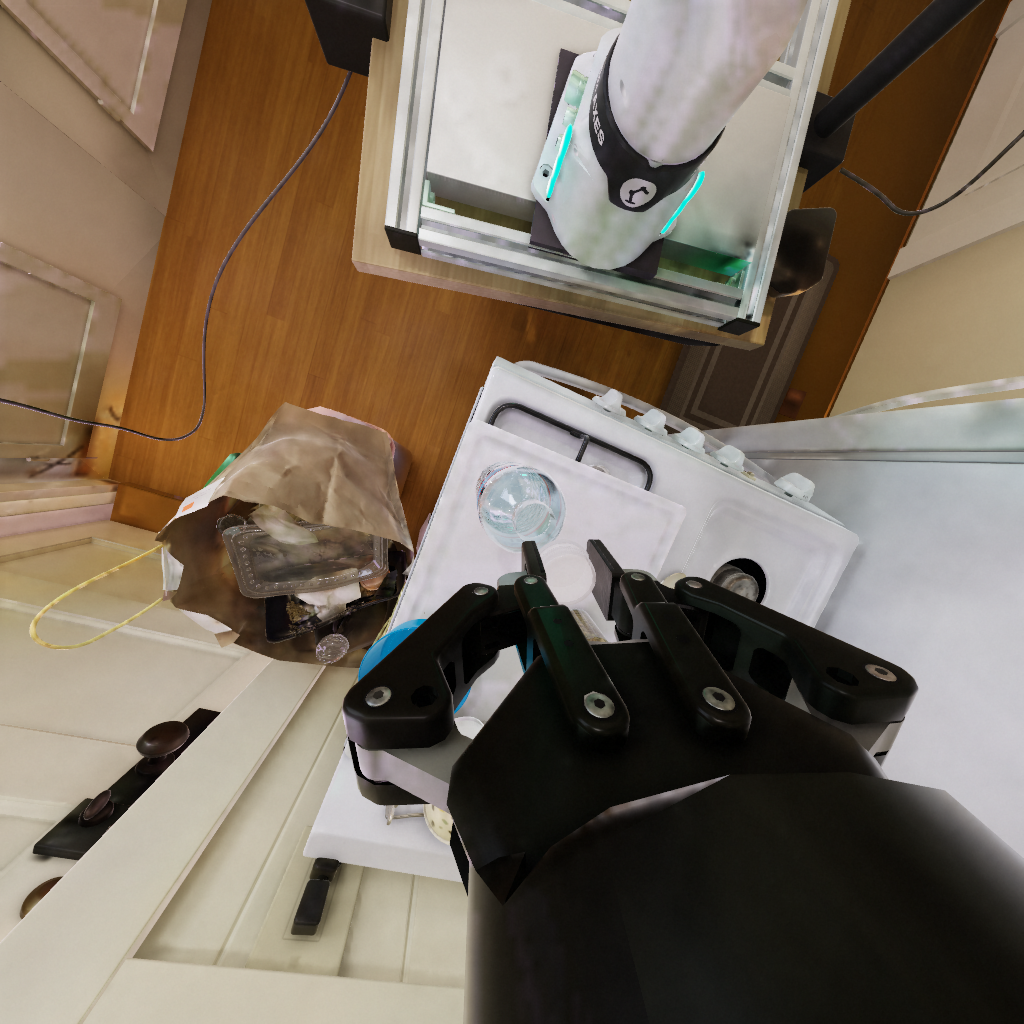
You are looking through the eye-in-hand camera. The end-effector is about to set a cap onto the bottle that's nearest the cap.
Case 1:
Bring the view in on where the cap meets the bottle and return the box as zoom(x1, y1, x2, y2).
zoom(490, 500, 630, 640)
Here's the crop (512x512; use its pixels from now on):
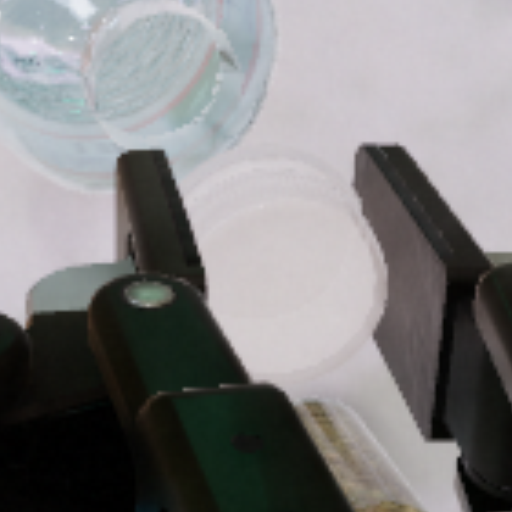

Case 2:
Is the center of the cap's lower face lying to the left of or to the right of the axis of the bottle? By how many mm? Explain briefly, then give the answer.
Leading end at (260, 241), bottle at (169, 87)
Gap along the axis ≈ 35.5 mm
Pushed straight on, it lands at (201, 171)
Its miss has a component of 33.8 px to the right
Scale that way ≈ 6.11 px/mm
Offset = 33.8 / 6.11 = 5.5 mm
Final answer: right, 5.5 mm

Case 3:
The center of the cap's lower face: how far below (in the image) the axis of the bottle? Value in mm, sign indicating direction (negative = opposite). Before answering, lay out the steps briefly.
Leading end at (260, 241), bottle at (169, 87)
Gap along the axis ≈ 35.5 mm
Pushed straight on, it lands at (201, 171)
Its miss has a component of 84.9 px toward the bottom of the picture
Scale that way ≈ 6.07 px/mm
Offset = 84.9 / 6.07 = 14.0 mm
Final answer: 14.0

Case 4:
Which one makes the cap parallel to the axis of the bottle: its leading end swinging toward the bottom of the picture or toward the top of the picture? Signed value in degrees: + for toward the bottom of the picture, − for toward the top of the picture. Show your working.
Leading end at (260, 241)
10 mm back along its center line: (275, 278)
If it were straight, that would be at (281, 266)
The difference has a component of 11.7 px toward the bottom of the picture
At about 7.57 px/mm, that's 11.7 / 7.57 = 1.5 mm
Its rear end leans asin(1.5 / 10) = 9° that way, so its leading end points toward the top of the picture
Final answer: 9
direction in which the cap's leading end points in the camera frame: [-0.05, -0.32, 0.95]
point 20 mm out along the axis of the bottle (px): (196, 115)
